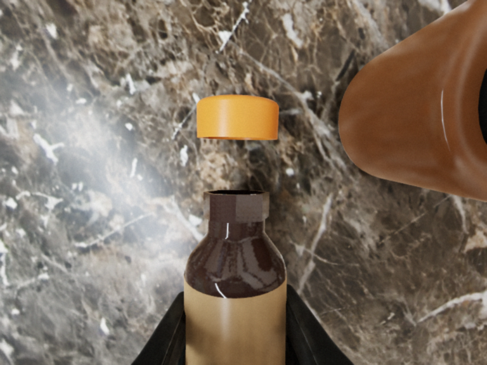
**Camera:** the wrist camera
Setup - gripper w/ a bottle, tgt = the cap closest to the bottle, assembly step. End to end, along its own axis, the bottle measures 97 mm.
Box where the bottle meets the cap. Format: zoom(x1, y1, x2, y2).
zoom(110, 65, 410, 365)
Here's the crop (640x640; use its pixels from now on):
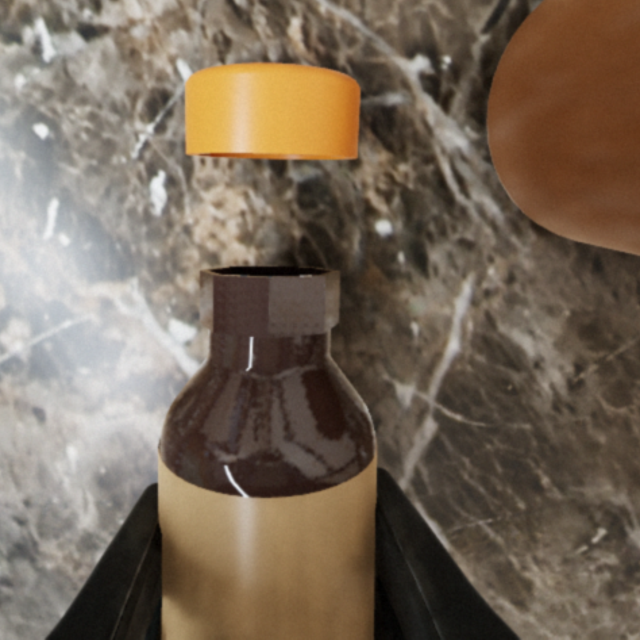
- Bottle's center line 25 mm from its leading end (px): x=269, y=395
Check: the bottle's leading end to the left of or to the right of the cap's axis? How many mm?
0.0 mm
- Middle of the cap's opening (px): x=272, y=156
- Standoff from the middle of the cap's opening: 22.1 mm
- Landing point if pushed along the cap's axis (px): x=271, y=156
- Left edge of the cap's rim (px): x=197, y=154
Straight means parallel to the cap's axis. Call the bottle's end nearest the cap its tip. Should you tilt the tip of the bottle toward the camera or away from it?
toward
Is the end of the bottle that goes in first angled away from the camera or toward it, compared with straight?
away
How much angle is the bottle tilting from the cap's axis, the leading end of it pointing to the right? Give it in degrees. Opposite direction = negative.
0
